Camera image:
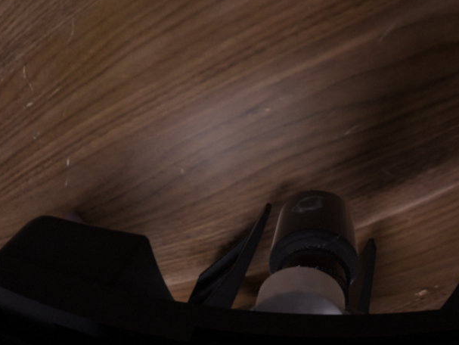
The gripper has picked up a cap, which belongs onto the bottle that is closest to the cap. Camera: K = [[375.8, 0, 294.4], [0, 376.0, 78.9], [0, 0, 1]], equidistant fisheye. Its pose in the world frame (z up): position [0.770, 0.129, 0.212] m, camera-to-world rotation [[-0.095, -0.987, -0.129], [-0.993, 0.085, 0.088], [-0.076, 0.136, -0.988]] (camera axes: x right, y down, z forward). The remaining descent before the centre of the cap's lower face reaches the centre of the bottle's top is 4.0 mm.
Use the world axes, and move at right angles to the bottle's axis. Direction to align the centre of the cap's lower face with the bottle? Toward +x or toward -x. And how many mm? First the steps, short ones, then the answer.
Move to the right ≈ 4.5 mm, along [-0.14, -0.99, 0.00]
Move further from the camera ≈ 4.1 mm, along [-0.99, 0.14, 0.00]
x: 4.5 × -0.14 + 4.1 × -0.99 = -4.7 mm
So: 4.7 mm -x

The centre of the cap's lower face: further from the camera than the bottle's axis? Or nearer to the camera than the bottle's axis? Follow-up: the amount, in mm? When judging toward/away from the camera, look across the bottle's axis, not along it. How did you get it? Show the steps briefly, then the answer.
Leading end at [301, 301], bottle at [311, 303]
Gap along the axis ≈ 4.0 mm
Pushed straight on, it lands at [301, 296]
Its miss has a component of 6.6 px nearer to the camera
Scale that way ≈ 1.61 px/mm
Offset = 6.6 / 1.61 = 4.1 mm
So: 4.1 mm nearer

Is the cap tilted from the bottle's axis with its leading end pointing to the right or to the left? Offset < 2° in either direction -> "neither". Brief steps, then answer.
Leading end at [301, 301]
10 mm back along its center line: [299, 315]
If it were straight, that would be at [299, 317]
The difference has a component of 0.0 px to the right
At about 2.46 px/mm, that's 0.0 / 2.46 = 0.0 mm
Its back end leans asin(0.0 / 10) = 0° that way
So: neither

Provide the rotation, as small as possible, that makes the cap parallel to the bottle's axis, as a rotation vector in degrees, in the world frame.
[-1, -6, 0]

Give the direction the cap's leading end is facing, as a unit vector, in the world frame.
[-0.10, 0.02, -0.99]

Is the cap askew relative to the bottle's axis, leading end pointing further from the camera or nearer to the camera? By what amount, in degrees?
6° further

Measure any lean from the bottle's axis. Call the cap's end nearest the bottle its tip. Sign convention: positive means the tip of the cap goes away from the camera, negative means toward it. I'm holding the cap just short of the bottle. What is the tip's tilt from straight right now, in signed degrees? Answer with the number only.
6

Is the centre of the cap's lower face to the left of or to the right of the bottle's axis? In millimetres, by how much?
4.5 mm left

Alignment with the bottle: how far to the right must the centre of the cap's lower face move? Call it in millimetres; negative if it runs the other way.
4.5

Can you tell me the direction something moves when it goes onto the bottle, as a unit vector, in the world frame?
[0.00, 0.00, -1.00]

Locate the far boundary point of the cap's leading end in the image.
[298, 332]

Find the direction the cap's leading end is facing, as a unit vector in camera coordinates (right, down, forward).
[0.07, -0.03, 1.00]

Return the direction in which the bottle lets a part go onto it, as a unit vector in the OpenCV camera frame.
[0.08, -0.14, 0.99]

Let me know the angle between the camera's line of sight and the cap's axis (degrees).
36
